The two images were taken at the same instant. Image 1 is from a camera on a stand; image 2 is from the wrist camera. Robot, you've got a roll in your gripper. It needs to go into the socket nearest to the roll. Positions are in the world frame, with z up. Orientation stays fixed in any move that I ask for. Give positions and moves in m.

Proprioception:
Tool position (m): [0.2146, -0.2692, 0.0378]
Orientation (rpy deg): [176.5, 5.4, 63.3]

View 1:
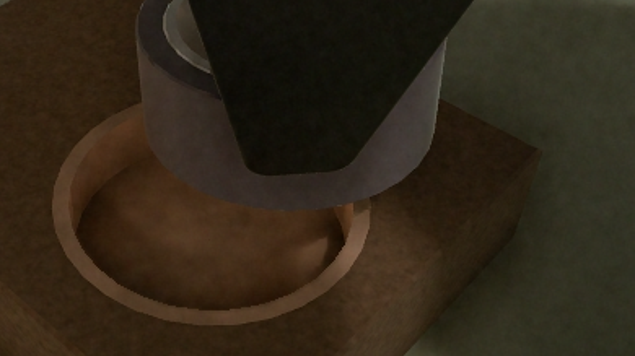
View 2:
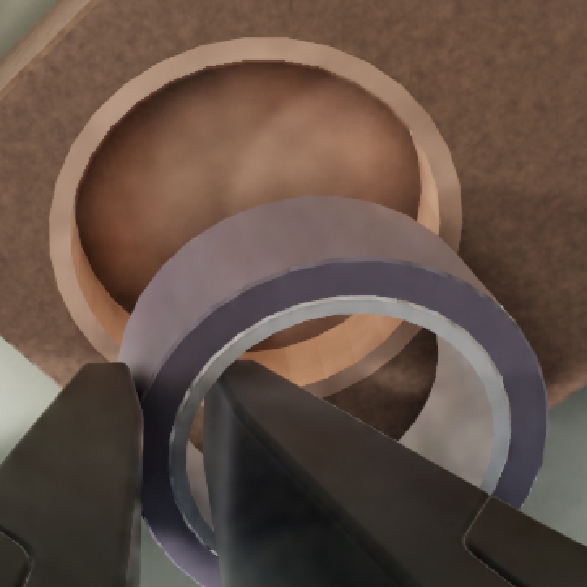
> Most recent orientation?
[176.5, 5.4, 63.3]

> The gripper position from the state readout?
[0.2146, -0.2692, 0.0378]

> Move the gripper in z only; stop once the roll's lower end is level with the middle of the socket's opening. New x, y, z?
[0.2146, -0.2692, 0.0285]
